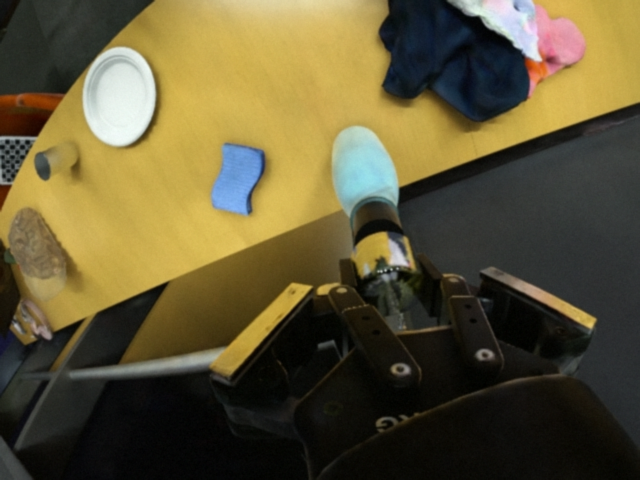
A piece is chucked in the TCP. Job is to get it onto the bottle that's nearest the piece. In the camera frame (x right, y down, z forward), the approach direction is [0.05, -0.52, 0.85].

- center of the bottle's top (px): (379, 241)
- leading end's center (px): (383, 257)
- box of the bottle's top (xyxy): [354, 219, 404, 262]
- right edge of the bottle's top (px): (404, 235)
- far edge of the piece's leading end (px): (387, 279)
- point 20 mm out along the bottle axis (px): (383, 259)
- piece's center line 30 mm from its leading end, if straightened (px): (390, 291)
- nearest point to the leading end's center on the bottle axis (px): (384, 260)
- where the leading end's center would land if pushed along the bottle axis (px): (378, 239)

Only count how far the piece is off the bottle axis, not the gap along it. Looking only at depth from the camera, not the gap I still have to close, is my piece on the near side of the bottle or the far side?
It's on the near side.

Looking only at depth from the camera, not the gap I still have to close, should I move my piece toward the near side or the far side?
Toward the far side.

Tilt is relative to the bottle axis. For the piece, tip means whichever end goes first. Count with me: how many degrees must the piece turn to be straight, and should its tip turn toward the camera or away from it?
6 degrees, away from the camera.

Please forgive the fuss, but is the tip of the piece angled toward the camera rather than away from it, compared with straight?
Yes
